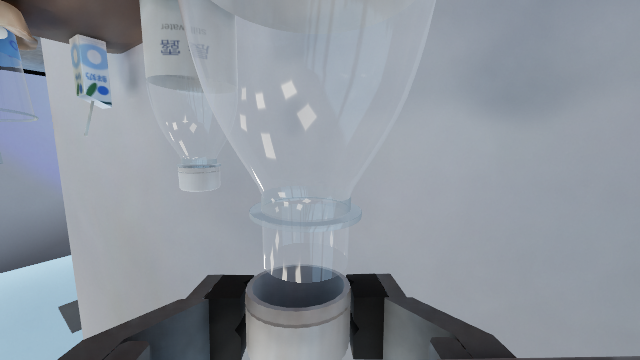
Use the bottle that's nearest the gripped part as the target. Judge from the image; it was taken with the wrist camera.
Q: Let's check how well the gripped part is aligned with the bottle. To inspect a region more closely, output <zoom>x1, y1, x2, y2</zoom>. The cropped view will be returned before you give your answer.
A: <zoom>120, 100, 380, 360</zoom>
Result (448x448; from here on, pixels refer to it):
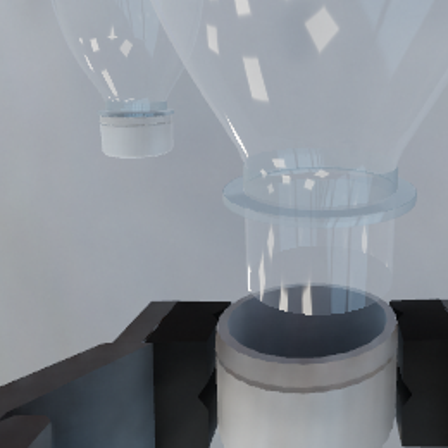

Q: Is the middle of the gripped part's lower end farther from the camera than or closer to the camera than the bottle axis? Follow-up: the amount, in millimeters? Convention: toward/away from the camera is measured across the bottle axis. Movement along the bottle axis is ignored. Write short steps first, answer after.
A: Leading end at (308, 315), bottle at (321, 197)
Gap along the axis ≈ 20.5 mm
Pushed straight on, it lands at (309, 202)
Its miss has a component of 5.5 px closer to the camera
Scale that way ≈ 1.73 px/mm
Offset = 5.5 / 1.73 = 3.2 mm
Answer: 3.2 mm closer

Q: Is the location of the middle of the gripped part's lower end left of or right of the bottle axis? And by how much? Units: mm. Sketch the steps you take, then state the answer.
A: Leading end at (308, 315), bottle at (321, 197)
Gap along the axis ≈ 20.5 mm
Pushed straight on, it lands at (309, 202)
Its miss has a component of 11.8 px left
Scale that way ≈ 5.83 px/mm
Offset = 11.8 / 5.83 = 2.0 mm
Answer: 2.0 mm left

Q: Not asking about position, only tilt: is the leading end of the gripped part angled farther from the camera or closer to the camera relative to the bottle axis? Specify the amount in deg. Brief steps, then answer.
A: Leading end at (308, 315)
10 mm back along its center line: (308, 371)
If it were straight, that would be at (308, 367)
The difference has a component of 4.8 px closer to the camera
At about 3.89 px/mm, that's 4.8 / 3.89 = 1.2 mm
Its back end leans asin(1.2 / 10) = 7° that way, so its leading end points farther from the camera
Answer: 7° farther

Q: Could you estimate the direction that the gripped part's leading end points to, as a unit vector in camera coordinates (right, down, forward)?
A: [0.01, -1.00, -0.03]

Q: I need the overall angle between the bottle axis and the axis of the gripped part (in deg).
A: 7

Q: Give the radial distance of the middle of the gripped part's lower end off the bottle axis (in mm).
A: 3.8
